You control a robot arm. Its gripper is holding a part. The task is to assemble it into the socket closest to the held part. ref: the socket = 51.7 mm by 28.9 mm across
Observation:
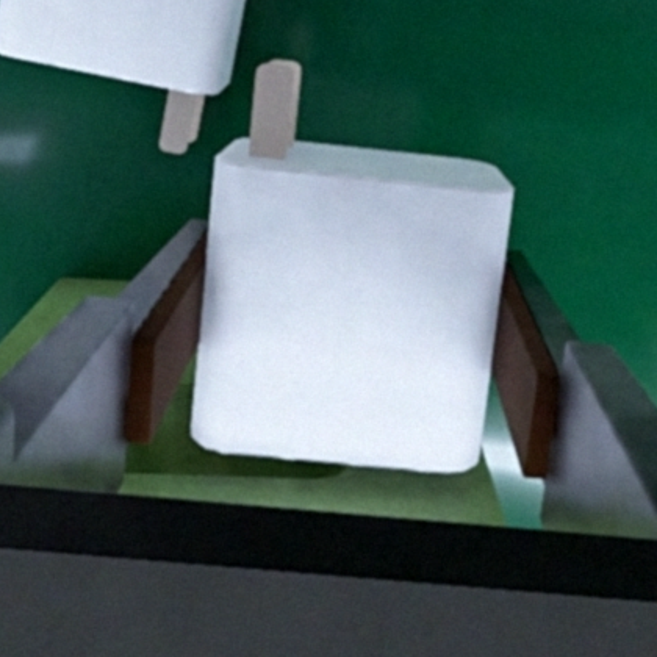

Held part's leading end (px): (337, 422)
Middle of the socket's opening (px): (215, 425)
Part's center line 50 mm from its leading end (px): (366, 158)
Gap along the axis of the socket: 3.0 mm
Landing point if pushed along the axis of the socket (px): (336, 437)

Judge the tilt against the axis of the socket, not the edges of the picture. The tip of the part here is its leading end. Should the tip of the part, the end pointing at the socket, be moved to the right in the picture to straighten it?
Yes

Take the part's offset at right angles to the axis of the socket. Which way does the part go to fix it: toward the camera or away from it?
Away from the camera, 3.1 mm.

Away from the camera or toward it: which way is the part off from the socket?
toward

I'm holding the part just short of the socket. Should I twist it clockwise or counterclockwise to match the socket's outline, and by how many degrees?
Counterclockwise, 3 degrees.

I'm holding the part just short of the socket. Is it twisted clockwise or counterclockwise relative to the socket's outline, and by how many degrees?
Clockwise, 3 degrees.

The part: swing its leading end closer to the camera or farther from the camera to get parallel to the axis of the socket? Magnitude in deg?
Farther, 3°

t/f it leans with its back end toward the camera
false

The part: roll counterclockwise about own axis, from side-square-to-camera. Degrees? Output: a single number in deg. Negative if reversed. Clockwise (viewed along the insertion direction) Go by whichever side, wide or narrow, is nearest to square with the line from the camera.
1
